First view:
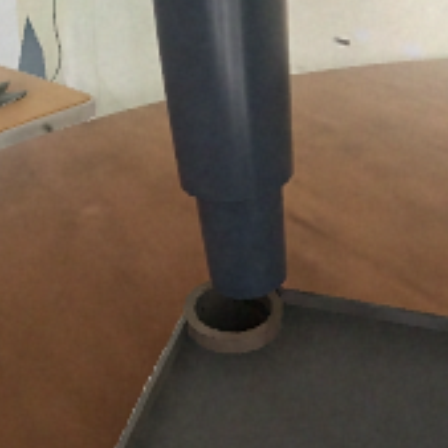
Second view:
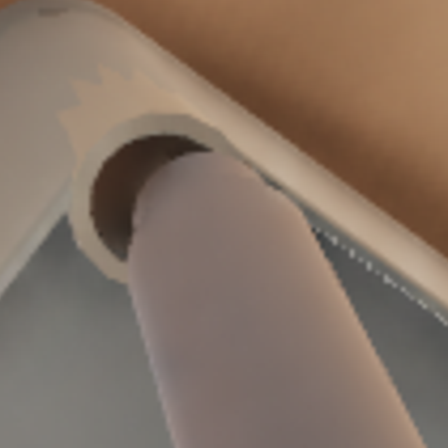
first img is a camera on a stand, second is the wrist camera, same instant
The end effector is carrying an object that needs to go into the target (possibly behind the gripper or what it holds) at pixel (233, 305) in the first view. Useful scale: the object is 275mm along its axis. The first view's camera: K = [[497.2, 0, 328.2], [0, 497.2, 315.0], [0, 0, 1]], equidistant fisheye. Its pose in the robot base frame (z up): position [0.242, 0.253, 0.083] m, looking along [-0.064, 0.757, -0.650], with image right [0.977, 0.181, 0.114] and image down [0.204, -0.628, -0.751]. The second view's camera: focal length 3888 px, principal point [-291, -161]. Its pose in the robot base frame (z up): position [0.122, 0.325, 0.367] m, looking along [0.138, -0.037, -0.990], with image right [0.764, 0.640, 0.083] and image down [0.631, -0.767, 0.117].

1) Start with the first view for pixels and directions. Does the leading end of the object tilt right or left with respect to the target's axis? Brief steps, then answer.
Leading end at [248, 272]
30 mm back along its center line: [228, 90]
If it were straight, that would be at [256, 87]
The difference has a component of 27.7 px left
At about 7.82 px/mm, that's 27.7 / 7.82 = 3.5 mm
Its rear end leans asin(3.5 / 30) = 7° that way, so its leading end points right
=> right
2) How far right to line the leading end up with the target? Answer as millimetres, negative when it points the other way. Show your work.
Leading end at [248, 272], target at [233, 305]
Gap along the axis ≈ 6.4 mm
Pushed straight in, it lands at [248, 303]
Its miss has a component of 15.0 px right
Scale that way ≈ 5.97 px/mm
Offset = 15.0 / 5.97 = 2.5 mm
=> -2.5
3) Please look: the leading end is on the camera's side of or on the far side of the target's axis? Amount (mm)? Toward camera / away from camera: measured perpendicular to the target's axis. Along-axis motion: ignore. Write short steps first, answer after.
The first view: leading end at [248, 272], target at [233, 305]
The second view: leading end at [204, 221], target at [162, 202]
Let g be the gap along the axis, d the offset away from the first view's camera, and s the offset to the right in the first view
s ≈ 2.5 mm
In the first view it looks 5.2 mm out along the axis: 0.76 g + 0.65 d - 0.01 s = 5.2
In the second view it looks 1.6 mm across the axis (right is positive): 0.9 d + 0.43 s = 1.6
Solving: g = 6.4 mm, d = 0.6 mm
=> 0.6 mm to the far side
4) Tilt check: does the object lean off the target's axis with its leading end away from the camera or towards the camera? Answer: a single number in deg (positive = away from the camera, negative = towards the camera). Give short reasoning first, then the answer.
If it were straight, the object would be seen about 54° from end-on
It's seen about 51° from end-on
Its rear end leans 54 - 51 = 3° towards the camera, so its leading end points away from the camera
=> +3
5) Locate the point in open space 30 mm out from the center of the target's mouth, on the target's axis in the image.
[234, 133]
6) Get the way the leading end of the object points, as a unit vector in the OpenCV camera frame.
[0.00, 0.72, 0.70]
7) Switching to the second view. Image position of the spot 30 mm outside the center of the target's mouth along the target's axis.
[234, 278]
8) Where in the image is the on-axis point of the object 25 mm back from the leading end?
[230, 285]
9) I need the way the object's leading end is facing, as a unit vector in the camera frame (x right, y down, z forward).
[0.04, -0.11, 0.99]
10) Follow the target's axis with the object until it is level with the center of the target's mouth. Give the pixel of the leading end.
[189, 206]
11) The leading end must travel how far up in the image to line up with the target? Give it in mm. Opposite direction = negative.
+0.4
